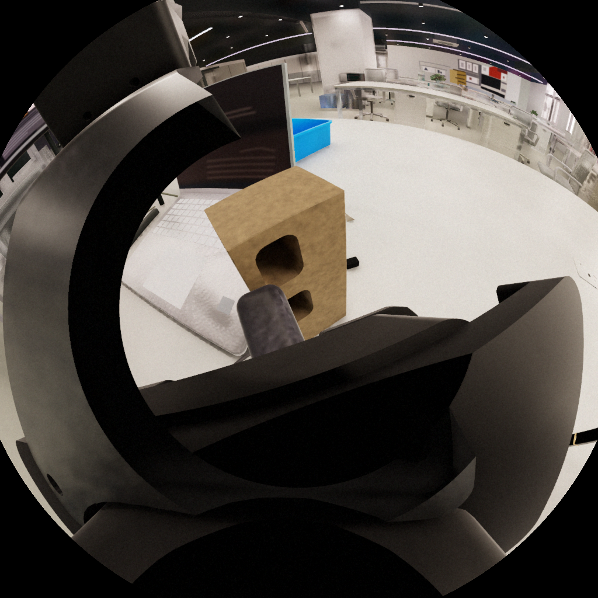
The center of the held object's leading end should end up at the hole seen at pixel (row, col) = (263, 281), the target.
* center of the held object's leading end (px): [261, 298]
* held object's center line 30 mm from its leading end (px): [277, 341]
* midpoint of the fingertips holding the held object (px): [295, 389]
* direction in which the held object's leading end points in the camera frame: [-0.37, -0.82, 0.44]
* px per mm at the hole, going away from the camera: 1.0
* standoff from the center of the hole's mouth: 10.9 mm
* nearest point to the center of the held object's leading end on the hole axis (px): [289, 273]
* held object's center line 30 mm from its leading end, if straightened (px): [284, 334]
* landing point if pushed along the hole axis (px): [254, 287]
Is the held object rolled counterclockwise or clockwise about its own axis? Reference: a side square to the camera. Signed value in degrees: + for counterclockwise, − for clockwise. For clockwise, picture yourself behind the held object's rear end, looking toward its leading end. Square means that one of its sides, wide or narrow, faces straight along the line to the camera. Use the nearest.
7
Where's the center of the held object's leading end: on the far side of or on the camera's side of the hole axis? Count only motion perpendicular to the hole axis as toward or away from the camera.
far side
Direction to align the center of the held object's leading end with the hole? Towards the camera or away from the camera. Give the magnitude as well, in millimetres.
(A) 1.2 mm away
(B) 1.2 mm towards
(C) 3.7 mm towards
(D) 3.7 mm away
C
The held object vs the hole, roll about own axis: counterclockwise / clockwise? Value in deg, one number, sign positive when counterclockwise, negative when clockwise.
2
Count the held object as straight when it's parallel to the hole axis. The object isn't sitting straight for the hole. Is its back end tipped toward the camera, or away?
Away
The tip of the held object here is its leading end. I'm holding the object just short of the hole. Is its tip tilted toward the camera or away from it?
Toward the camera.
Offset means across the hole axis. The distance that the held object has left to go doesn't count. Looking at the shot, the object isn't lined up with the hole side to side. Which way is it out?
Left
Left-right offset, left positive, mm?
23.7 mm
